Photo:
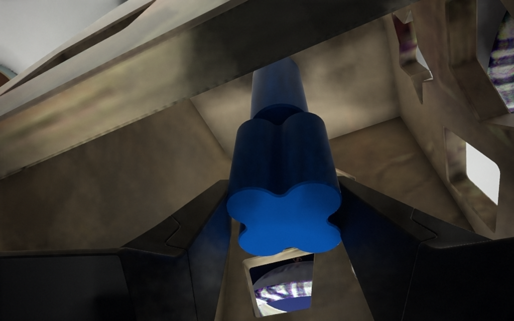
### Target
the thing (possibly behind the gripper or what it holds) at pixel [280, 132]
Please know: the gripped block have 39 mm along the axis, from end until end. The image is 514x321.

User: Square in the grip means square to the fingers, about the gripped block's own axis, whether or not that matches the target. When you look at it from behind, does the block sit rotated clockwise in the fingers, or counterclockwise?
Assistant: counterclockwise
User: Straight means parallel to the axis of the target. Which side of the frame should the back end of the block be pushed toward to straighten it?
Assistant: Right
